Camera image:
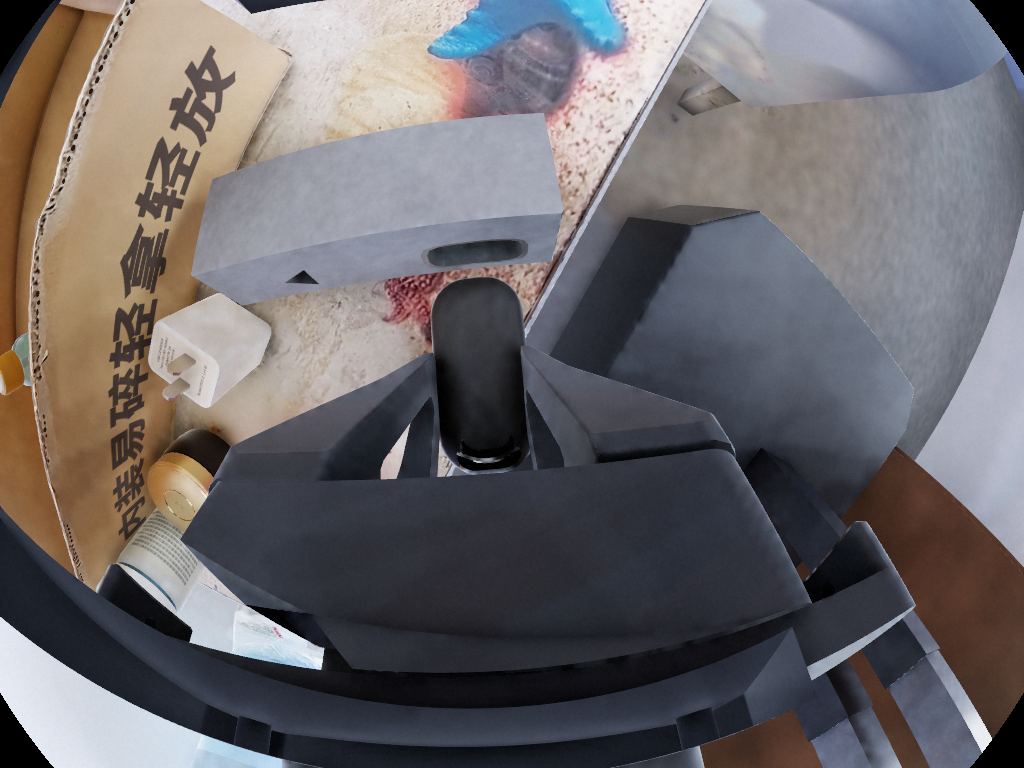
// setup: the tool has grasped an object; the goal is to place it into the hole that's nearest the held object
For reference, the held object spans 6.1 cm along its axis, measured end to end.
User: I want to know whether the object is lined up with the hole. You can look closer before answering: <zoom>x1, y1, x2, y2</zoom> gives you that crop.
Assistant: <zoom>340, 190, 660, 510</zoom>
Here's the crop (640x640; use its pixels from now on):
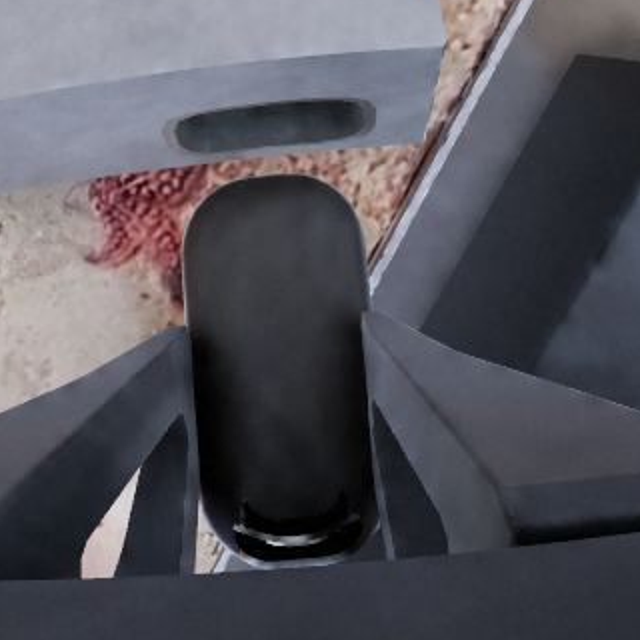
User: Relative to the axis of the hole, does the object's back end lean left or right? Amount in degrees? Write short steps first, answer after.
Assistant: Leading end at [267, 180]
50 mm back along its center line: [295, 493]
If it were straight, that would be at [294, 493]
The difference has a component of 1.2 px right
At about 6.68 px/mm, that's 1.2 / 6.68 = 0.2 mm
Its back end leans asin(0.2 / 50) = 0° that way
=> 0°
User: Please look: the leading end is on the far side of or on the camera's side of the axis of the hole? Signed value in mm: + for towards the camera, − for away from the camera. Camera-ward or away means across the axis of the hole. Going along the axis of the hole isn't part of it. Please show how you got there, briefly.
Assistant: Leading end at [267, 180], hole at [269, 126]
Gap along the axis ≈ 8.8 mm
Pushed straight in, it lands at [263, 131]
Its miss has a component of 4.7 px away from the camera
Scale that way ≈ 2.75 px/mm
Offset = 4.7 / 2.75 = 1.7 mm
=> -1.7
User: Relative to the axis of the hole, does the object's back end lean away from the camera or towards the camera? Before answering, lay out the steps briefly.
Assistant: If it were straight, the object would be seen about 66° from end-on
It's seen about 68° from end-on
Its back end leans 68 - 66 = 2° away from the camera, so its leading end points towards the camera
=> away
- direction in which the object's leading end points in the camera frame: [-0.10, -0.99, 0.12]
